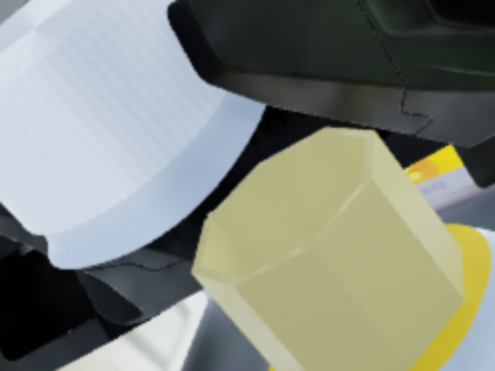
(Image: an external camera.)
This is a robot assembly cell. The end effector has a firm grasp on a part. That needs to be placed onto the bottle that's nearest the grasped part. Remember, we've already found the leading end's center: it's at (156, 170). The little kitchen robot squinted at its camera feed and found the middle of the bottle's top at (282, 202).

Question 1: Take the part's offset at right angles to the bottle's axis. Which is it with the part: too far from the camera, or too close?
Too far from the camera, 9 mm.
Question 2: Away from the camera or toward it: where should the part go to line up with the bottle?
Toward it
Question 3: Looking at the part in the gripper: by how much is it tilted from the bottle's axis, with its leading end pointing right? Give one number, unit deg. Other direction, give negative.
0.6
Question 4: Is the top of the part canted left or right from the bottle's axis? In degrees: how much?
0.6 degrees left
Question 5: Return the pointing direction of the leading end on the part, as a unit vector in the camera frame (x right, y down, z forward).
[0.59, 0.73, 0.34]
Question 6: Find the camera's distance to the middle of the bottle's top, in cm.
16.5 cm
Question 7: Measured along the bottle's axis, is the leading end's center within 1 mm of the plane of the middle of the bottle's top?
no
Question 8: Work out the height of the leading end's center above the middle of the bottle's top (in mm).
12
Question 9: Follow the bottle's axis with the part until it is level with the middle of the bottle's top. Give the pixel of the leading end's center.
(206, 229)
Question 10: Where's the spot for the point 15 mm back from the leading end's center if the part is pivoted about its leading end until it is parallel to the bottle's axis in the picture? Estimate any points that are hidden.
(89, 90)
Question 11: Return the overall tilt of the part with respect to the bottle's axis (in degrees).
0.8
